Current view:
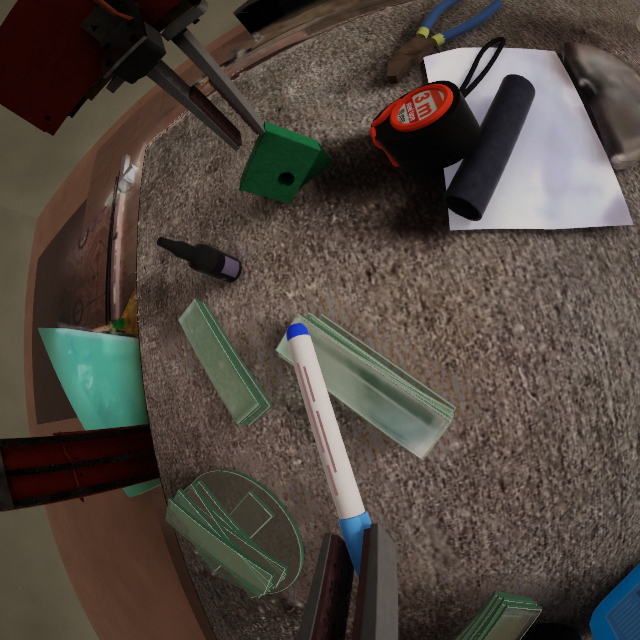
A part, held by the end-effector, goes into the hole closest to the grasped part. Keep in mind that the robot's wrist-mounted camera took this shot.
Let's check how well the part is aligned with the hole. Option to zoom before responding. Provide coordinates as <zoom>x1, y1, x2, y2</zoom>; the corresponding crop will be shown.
<zoom>160, 110, 490, 440</zoom>
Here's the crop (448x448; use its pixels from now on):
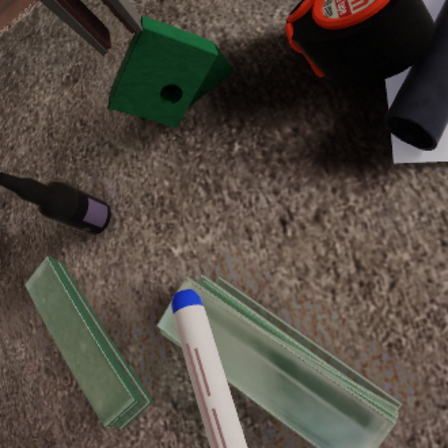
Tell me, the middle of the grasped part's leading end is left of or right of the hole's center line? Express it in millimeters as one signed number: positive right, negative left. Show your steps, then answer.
Leading end at (182, 291), hole at (171, 94)
Gap along the axis ≈ 141.9 mm
Pushed straight in, it lands at (159, 90)
Its miss has a component of 10.8 px left
Scale that way ≈ 1.7 px/mm
Offset = 10.8 / 1.7 = 6.4 mm
Final answer: -6.4
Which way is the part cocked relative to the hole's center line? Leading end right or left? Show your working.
Leading end at (182, 291)
50 mm back along its center line: (222, 425)
If it were straight, that would be at (200, 425)
The difference has a component of 21.1 px right
At about 3.17 px/mm, that's 21.1 / 3.17 = 6.7 mm
Its back end leans asin(6.7 / 50) = 8° that way, so its leading end points left
Final answer: left
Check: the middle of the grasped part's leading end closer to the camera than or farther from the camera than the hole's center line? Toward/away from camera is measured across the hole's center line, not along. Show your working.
Leading end at (182, 291), hole at (171, 94)
Gap along the axis ≈ 141.9 mm
Pushed straight in, it lands at (159, 90)
Its miss has a component of 5.2 px closer to the camera
Scale that way ≈ 1.42 px/mm
Offset = 5.2 / 1.42 = 3.7 mm
Final answer: closer
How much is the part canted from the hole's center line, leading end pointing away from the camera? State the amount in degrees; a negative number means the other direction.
-9
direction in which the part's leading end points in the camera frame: [-0.28, -0.86, 0.42]
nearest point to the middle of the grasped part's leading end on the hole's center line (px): (200, 294)
